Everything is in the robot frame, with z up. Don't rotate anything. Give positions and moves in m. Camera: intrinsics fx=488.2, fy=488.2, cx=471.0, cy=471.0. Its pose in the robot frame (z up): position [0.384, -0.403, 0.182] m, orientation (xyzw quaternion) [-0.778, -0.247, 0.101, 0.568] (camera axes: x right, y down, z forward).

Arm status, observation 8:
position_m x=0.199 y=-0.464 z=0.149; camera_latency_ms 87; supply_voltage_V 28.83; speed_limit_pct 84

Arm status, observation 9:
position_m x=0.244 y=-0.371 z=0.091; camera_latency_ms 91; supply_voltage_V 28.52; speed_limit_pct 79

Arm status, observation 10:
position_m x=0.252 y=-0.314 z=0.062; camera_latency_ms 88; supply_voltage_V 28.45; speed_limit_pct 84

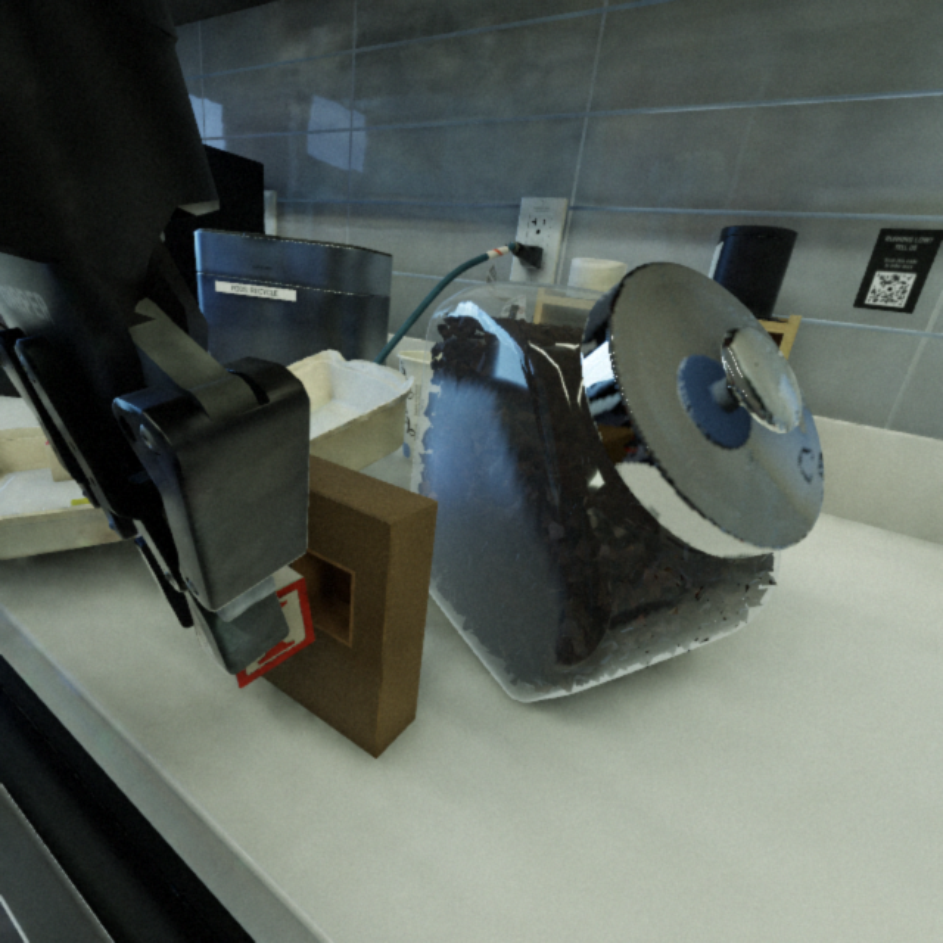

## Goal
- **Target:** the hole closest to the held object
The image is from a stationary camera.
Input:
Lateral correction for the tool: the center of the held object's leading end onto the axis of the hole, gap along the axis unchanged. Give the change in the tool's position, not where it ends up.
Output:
x=0.007 y=0.000 z=-0.003

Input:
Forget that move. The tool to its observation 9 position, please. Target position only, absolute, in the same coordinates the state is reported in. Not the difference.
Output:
x=0.244 y=-0.371 z=0.091
